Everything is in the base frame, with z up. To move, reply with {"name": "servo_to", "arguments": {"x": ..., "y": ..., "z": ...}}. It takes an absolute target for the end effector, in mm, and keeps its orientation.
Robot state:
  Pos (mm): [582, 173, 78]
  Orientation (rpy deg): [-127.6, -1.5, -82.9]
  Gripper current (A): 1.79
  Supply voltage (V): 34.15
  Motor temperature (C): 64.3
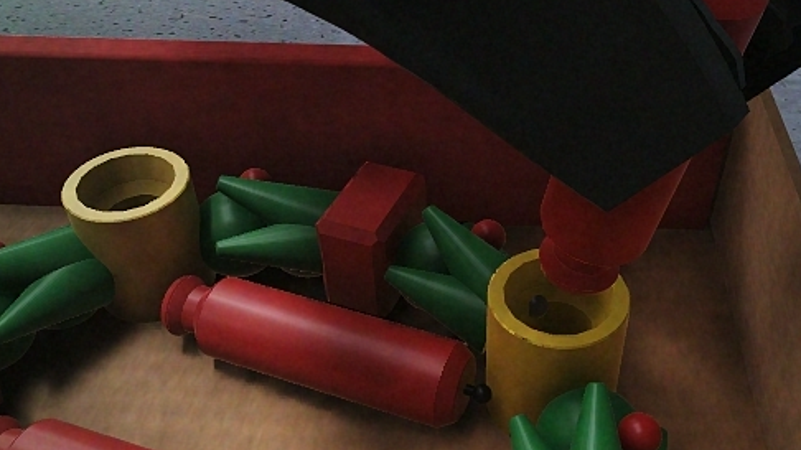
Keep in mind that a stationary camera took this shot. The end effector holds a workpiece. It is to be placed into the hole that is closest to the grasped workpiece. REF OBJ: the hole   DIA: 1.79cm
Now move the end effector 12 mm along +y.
{"name": "servo_to", "arguments": {"x": 582, "y": 185, "z": 78}}
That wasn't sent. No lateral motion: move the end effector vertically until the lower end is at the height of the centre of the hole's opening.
{"name": "servo_to", "arguments": {"x": 582, "y": 173, "z": 64}}
